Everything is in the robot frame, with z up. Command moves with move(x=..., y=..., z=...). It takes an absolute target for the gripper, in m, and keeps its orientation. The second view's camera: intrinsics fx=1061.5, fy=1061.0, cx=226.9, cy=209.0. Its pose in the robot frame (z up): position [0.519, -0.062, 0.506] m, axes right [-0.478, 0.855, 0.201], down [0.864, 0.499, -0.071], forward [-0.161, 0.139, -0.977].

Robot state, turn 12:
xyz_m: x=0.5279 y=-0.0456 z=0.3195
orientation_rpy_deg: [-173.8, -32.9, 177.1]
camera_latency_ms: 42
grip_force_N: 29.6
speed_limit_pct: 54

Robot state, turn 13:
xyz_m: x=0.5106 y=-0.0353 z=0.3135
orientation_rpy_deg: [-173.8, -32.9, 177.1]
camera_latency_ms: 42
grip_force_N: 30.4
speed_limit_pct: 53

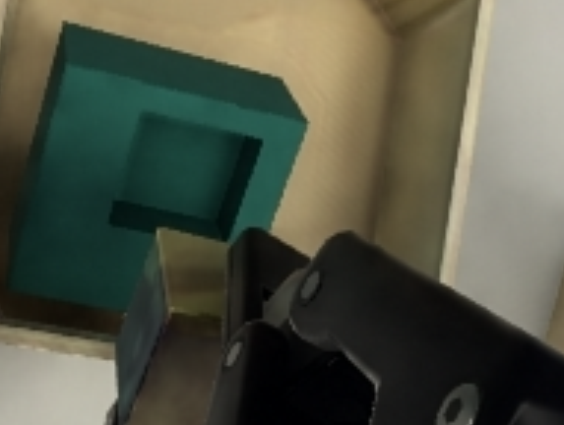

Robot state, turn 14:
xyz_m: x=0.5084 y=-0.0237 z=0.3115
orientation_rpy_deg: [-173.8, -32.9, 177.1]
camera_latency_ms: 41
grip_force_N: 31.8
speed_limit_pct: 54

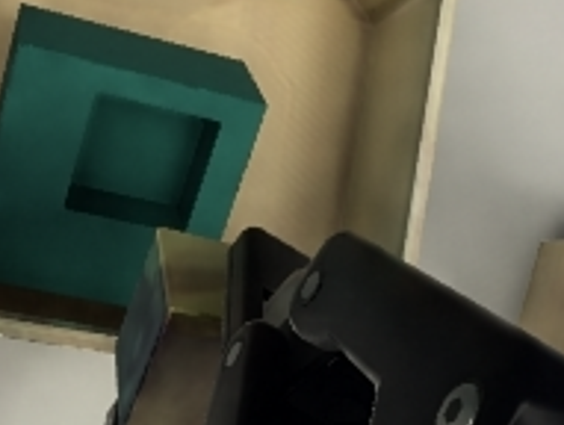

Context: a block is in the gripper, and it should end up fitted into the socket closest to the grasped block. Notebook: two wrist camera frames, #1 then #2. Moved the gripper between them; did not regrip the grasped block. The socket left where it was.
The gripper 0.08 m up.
move(x=0.5084, y=-0.0237, z=0.3915)

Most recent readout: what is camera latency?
41 ms
